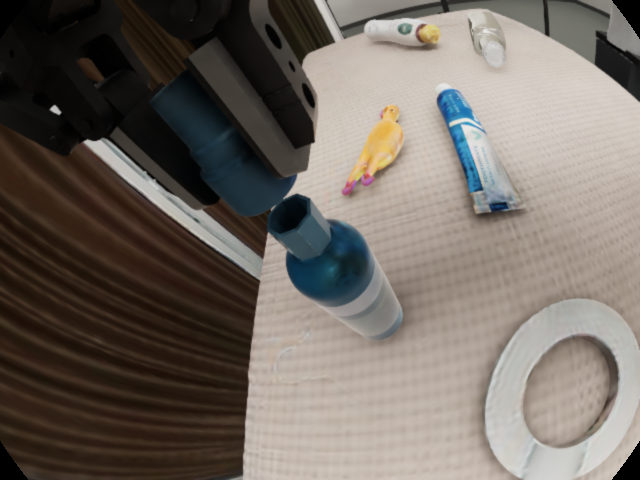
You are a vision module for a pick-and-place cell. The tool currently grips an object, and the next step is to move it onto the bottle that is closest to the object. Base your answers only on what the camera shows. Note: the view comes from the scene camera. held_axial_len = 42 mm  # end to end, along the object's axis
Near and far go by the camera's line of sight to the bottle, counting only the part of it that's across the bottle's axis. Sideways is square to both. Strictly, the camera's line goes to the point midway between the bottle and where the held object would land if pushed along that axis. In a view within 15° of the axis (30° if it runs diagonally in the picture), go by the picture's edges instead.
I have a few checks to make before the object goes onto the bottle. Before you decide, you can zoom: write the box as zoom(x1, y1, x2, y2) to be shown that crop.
zoom(90, 60, 360, 330)
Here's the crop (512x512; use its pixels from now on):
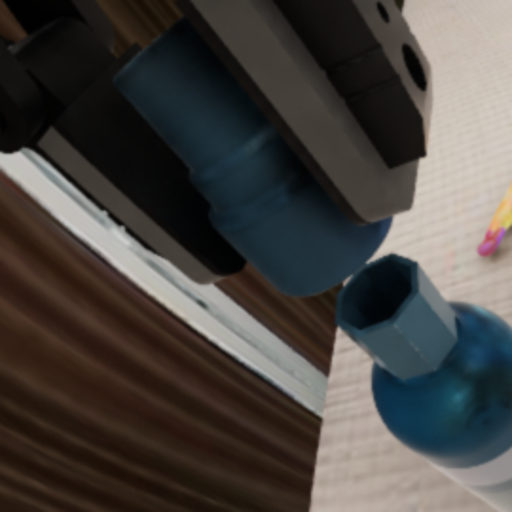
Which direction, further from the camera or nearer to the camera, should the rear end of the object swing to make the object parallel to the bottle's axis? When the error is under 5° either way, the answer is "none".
none
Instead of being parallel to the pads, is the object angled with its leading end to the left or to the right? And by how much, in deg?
0°
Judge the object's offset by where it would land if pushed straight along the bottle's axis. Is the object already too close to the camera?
Yes
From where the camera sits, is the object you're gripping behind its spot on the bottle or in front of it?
In front
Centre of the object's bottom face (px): (331, 239)
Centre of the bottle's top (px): (375, 292)
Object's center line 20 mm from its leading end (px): (254, 149)
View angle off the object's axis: 60°
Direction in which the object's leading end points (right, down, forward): [0.43, 0.53, 0.73]
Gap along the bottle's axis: 16 mm
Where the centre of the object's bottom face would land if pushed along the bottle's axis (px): (379, 295)
